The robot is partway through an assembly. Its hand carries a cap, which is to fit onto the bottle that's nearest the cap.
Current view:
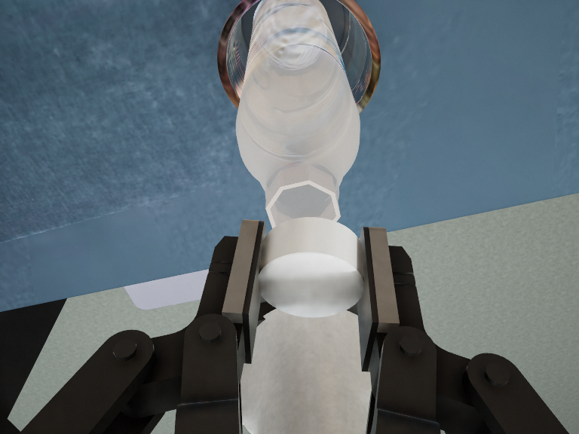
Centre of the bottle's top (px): [303, 212]
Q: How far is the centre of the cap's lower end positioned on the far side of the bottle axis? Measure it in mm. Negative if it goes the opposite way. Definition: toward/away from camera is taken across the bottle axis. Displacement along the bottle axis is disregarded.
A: 2
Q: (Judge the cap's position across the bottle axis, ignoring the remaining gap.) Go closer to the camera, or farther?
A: Closer.
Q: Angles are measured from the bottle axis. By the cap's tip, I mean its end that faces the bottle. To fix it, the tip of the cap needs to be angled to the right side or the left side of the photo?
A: It needs to be angled to the left side.
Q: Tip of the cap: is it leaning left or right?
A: Right.
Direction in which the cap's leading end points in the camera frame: [0.07, -0.71, 0.70]
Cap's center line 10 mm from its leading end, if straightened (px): [313, 274]
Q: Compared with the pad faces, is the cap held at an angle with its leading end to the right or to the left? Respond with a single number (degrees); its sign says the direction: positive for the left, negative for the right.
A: 0
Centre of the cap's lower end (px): [311, 252]
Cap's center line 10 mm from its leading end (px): [310, 278]
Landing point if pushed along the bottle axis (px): [308, 216]
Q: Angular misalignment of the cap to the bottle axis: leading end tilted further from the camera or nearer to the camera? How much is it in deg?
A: 10° nearer
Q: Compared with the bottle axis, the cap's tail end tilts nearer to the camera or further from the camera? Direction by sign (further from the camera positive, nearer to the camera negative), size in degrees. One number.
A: 10
